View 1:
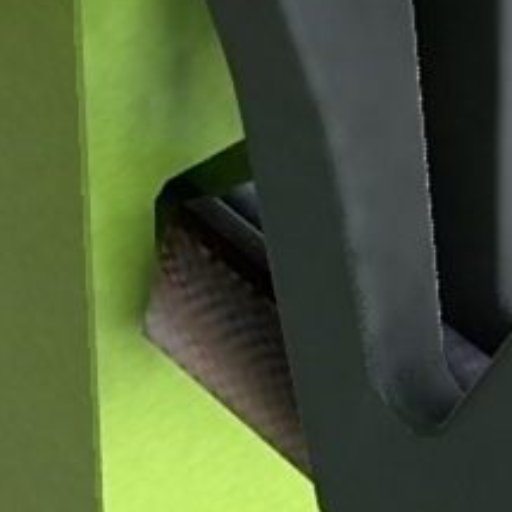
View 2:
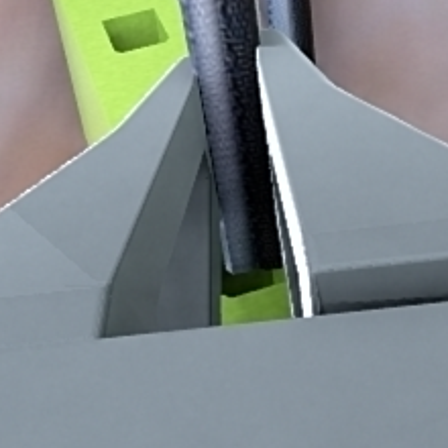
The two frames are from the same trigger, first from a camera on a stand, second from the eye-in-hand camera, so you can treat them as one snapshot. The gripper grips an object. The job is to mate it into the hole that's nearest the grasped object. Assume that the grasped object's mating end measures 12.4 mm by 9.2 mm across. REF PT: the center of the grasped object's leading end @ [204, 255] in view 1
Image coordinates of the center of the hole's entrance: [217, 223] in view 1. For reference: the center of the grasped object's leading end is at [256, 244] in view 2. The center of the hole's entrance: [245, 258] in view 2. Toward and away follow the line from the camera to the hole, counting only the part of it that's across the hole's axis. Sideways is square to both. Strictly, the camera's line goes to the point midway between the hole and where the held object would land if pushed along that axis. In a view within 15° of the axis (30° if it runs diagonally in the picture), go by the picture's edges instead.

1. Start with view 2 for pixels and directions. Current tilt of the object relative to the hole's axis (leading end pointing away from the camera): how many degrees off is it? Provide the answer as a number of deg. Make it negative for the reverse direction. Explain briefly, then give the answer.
If it were straight, the object would be seen about 48° from end-on
It's seen about 47° from end-on
Its tail end leans 48 - 47 = 1° nearer to the camera, so its leading end points further from the camera
Answer: 1
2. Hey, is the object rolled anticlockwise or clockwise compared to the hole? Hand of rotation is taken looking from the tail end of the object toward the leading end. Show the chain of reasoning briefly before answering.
Across its leading end, its midline runs from [226, 247] to [286, 241]
Matched to the hole, that would run from [227, 253] to [284, 235]
So it's rolled about 16° clockwise
Answer: Clockwise
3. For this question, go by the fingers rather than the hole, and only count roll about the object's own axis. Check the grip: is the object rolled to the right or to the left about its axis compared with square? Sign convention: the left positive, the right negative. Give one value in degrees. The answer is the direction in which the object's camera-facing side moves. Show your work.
Across its leading end, its midline runs from [226, 247] to [286, 241]
Square in the fingers, that would run from [226, 247] to [286, 241]
So it's rolled about 0°
Answer: 0
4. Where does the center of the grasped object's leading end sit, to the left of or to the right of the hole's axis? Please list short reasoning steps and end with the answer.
Leading end at [256, 244], hole at [245, 258]
Gap along the axis ≈ 1.2 mm
Pushed straight in, it lands at [256, 250]
Its miss has a component of 11.9 px to the right
Scale that way ≈ 6.55 px/mm
Offset = 11.9 / 6.55 = 1.8 mm
Answer: Right
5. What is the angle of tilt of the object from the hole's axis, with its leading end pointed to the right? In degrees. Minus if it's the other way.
1
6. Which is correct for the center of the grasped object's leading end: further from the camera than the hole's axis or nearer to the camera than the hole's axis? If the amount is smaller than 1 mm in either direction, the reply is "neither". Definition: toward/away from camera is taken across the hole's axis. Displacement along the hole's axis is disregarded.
Further
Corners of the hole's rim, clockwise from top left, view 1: [153, 187], [279, 118], [276, 257], [157, 325]
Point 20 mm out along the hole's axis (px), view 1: [402, 388]
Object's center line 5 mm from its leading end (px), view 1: [249, 293]
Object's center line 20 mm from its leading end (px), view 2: [241, 142]
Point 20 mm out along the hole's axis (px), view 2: [231, 154]
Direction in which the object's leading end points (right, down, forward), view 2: [0.08, 0.78, 0.62]
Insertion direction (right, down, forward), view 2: [0.08, 0.79, 0.60]
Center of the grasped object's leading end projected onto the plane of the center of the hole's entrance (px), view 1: [194, 246]
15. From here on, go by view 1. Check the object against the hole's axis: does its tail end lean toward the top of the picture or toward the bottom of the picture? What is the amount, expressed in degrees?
1° up
